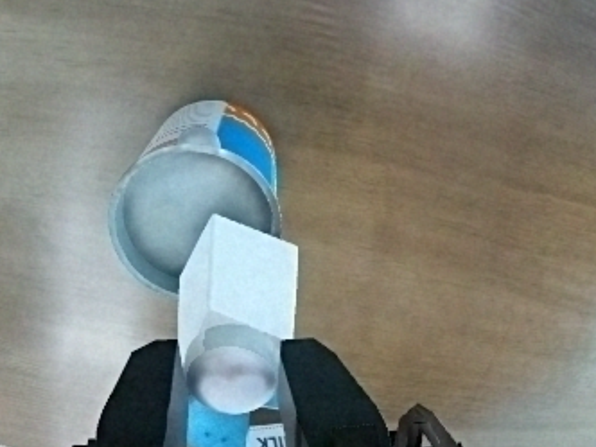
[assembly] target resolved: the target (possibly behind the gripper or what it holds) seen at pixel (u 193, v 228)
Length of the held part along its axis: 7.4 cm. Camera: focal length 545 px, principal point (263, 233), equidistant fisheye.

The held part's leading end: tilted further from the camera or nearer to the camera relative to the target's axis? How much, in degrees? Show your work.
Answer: Leading end at (239, 263)
50 mm back along its center line: (232, 340)
If it were straight, that would be at (232, 341)
The difference has a component of 1.4 px nearer to the camera
At about 2.6 px/mm, that's 1.4 / 2.6 = 0.5 mm
Its rear end leans asin(0.5 / 50) = 1° that way, so its leading end points further from the camera
Final answer: further, 1°
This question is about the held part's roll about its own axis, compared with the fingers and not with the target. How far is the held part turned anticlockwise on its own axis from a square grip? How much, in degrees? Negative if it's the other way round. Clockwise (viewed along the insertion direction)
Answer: -27
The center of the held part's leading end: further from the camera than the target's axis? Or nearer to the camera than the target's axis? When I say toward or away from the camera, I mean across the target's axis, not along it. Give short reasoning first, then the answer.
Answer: Leading end at (239, 263), target at (193, 228)
Gap along the axis ≈ 1.5 mm
Pushed straight in, it lands at (239, 261)
Its miss has a component of 24.4 px further from the camera
Scale that way ≈ 2.32 px/mm
Offset = 24.4 / 2.32 = 10.5 mm
Final answer: further
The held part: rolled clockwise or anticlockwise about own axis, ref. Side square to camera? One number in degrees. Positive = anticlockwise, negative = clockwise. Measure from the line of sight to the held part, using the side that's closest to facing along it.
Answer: -19
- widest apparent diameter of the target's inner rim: 159 px
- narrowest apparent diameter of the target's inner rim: 143 px
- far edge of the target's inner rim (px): (183, 295)
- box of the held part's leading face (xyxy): [179, 208, 301, 312]
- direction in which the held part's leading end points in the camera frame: [0.00, -0.42, 0.91]
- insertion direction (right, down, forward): [0.00, -0.43, 0.90]
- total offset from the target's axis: 22.3 mm
